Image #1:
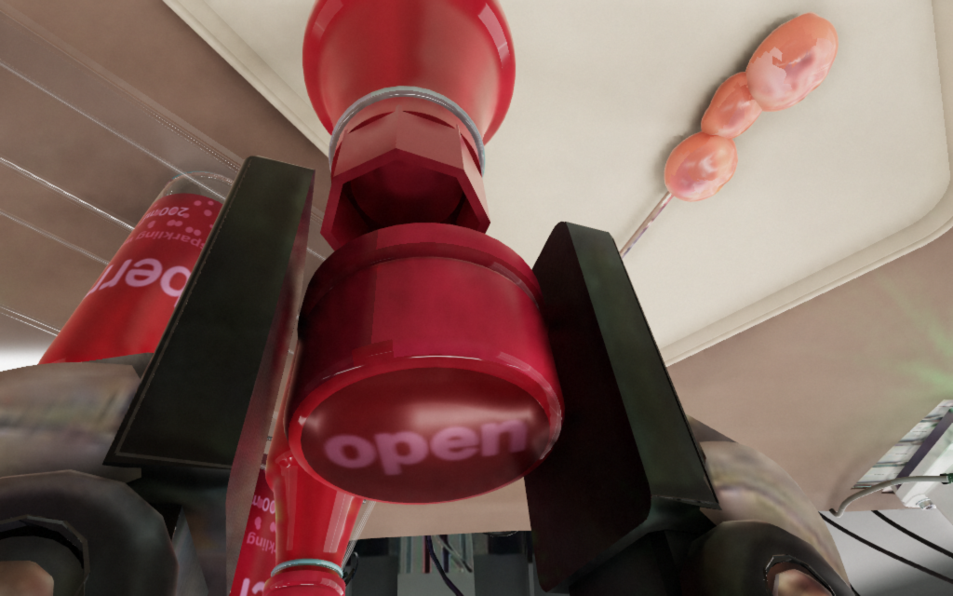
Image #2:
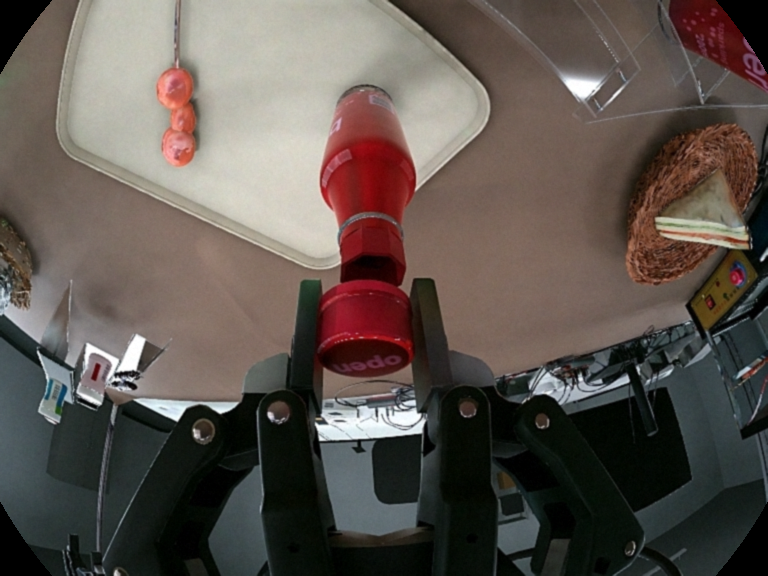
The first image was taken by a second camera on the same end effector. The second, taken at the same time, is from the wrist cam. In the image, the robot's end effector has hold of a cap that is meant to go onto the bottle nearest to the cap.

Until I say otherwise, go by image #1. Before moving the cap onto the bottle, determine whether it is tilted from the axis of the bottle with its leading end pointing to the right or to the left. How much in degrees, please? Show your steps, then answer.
Leading end at (425, 320)
10 mm back along its center line: (427, 385)
If it were straight, that would be at (426, 384)
The difference has a component of 0.5 px to the right
At about 9.2 px/mm, that's 0.5 / 9.2 = 0.1 mm
Its tail end leans asin(0.1 / 10) = 1° that way, so its leading end points to the left
=> Left, 1°
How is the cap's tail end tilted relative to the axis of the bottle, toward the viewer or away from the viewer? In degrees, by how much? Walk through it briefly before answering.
If it were straight, the cap would be seen about 44° from end-on
It's seen about 45° from end-on
Its tail end leans 45 - 44 = 1° away from the viewer, so its leading end points toward the viewer
=> Away, 1°
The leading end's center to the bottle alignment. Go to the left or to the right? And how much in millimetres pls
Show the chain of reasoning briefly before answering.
Leading end at (425, 320), bottle at (405, 227)
Gap along the axis ≈ 16.3 mm
Pushed straight on, it lands at (424, 243)
Its miss has a component of 18.9 px to the right
Scale that way ≈ 6.96 px/mm
Offset = 18.9 / 6.96 = 2.7 mm
=> Left, 2.7 mm
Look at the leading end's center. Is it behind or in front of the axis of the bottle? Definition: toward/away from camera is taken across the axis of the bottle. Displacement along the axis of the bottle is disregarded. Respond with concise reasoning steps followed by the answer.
Image #1: leading end at (425, 320), bottle at (405, 227)
Image #2: leading end at (364, 310), bottle at (372, 275)
Let g be the gap along the axis, d the offset away from image #1's camera, and s the offset to the right in image #1
s ≈ 2.7 mm
In image #1 it looks 11.3 mm out along the axis: 0.56 g + 0.83 d - 0.03 s = 11.3
In image #2 it looks 10.8 mm out along the axis: 0.76 g - 0.65 d + 0.09 s = 10.8
Solving: g = 16.2 mm, d = 2.8 mm
=> Behind
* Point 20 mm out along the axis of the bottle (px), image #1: (402, 326)
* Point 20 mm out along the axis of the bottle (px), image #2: (375, 324)
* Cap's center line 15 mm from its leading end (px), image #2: (365, 353)
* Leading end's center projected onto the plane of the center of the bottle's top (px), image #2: (363, 271)
